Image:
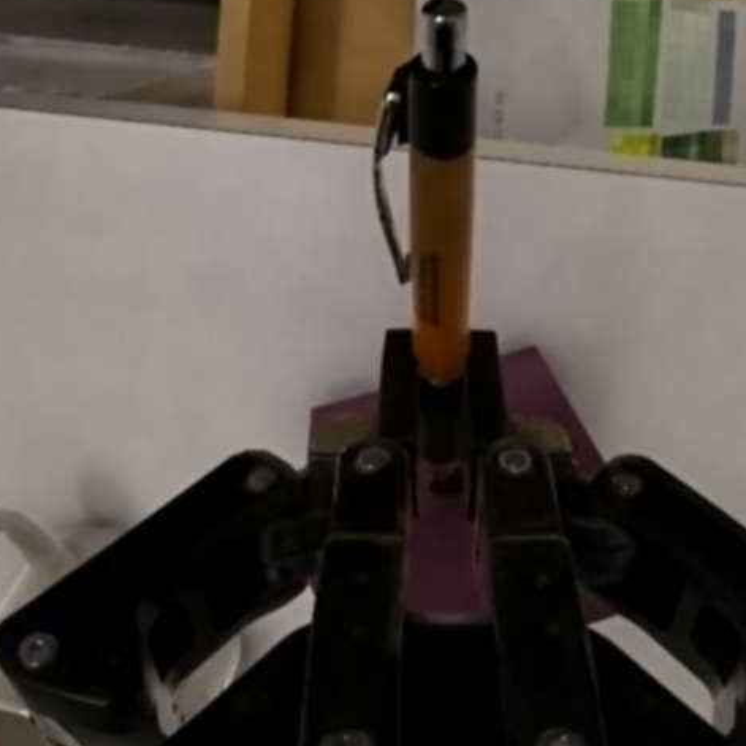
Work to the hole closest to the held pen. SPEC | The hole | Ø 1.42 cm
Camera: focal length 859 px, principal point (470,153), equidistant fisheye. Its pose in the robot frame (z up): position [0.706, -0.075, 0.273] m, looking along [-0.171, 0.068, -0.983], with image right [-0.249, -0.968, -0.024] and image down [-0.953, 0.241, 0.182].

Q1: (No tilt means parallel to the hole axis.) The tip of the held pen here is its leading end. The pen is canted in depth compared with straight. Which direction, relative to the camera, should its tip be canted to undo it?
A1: Toward the camera
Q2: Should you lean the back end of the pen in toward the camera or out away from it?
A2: away
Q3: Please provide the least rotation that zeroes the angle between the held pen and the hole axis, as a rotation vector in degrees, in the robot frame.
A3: [0, 32, 15]
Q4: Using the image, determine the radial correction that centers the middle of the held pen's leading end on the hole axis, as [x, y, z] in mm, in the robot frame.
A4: [0.0, -2.6, -2.7]
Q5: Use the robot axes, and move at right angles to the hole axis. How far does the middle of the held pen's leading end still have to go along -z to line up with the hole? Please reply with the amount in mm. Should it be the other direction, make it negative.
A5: 2.7
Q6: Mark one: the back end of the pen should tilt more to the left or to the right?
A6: left
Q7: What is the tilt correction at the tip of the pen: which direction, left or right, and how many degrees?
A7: Right, 8.2°
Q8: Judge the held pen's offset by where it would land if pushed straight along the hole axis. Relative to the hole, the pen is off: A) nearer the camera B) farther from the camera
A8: A
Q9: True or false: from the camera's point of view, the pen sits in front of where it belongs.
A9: True
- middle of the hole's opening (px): (454,481)
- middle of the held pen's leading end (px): (440,475)
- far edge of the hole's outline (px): (450,468)
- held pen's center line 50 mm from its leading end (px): (440,369)
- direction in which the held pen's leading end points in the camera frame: [-0.03, 0.75, 0.66]
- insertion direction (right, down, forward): [0.25, 0.95, 0.17]
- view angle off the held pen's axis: 26.8 degrees
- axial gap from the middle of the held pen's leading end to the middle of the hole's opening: 4.1 mm
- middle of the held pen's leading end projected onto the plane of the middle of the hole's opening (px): (444,488)
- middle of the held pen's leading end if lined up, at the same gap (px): (450,468)
